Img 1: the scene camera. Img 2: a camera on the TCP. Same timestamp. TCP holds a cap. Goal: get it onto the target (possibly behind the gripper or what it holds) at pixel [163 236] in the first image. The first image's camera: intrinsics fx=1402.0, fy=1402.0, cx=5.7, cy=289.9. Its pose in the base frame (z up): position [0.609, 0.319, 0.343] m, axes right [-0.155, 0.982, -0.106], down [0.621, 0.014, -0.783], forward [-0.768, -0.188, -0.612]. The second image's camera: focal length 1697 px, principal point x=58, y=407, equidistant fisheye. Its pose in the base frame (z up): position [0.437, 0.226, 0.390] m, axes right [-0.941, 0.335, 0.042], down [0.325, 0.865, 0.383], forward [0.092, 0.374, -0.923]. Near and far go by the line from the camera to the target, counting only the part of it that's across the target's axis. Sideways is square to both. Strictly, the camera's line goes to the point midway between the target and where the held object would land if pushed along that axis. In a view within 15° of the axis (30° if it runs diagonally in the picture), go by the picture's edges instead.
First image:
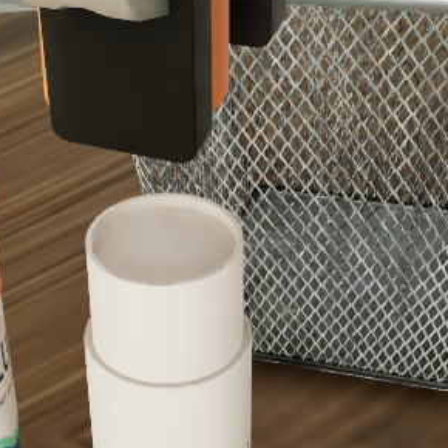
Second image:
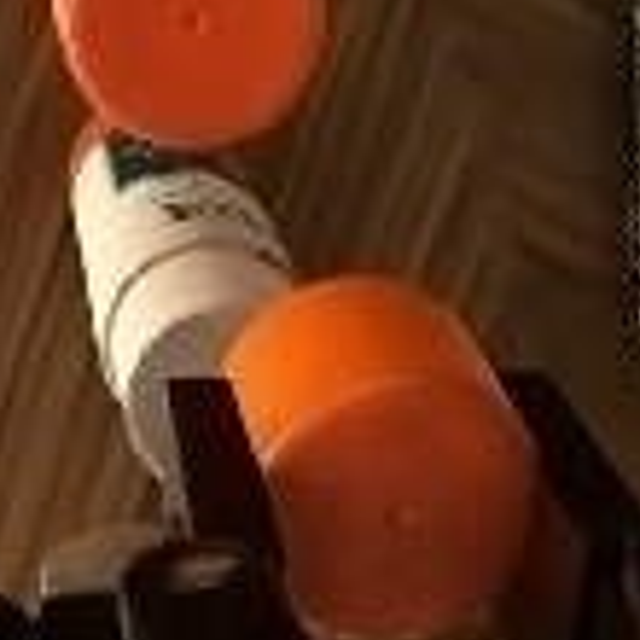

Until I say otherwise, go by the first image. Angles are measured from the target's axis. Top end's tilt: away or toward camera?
toward
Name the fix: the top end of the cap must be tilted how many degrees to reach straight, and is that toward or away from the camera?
2 degrees away from the camera
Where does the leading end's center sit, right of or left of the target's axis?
left
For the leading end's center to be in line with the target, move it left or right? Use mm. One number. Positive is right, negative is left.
3.0
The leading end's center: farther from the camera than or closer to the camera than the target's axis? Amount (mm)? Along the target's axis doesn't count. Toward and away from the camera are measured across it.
farther, 11.7 mm
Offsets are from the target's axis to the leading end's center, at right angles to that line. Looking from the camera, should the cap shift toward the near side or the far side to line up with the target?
Near side
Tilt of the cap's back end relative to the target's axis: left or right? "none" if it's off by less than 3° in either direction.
none
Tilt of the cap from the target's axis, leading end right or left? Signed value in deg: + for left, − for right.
1
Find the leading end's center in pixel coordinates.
x=136, y=86
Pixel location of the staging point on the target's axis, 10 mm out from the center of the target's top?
x=161, y=182
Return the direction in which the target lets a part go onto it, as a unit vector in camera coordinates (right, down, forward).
[0.11, 0.78, 0.61]
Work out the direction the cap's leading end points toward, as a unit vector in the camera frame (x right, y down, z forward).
[0.09, 0.77, 0.63]
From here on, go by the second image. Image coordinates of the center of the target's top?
x=229, y=402
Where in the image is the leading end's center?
x=350, y=404
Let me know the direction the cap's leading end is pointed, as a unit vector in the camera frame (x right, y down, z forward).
[-0.02, -0.41, 0.91]
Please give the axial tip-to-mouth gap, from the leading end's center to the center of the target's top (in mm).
19.8 mm
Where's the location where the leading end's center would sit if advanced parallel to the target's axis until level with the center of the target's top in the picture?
x=314, y=336
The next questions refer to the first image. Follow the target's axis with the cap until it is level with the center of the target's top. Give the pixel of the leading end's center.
x=142, y=194
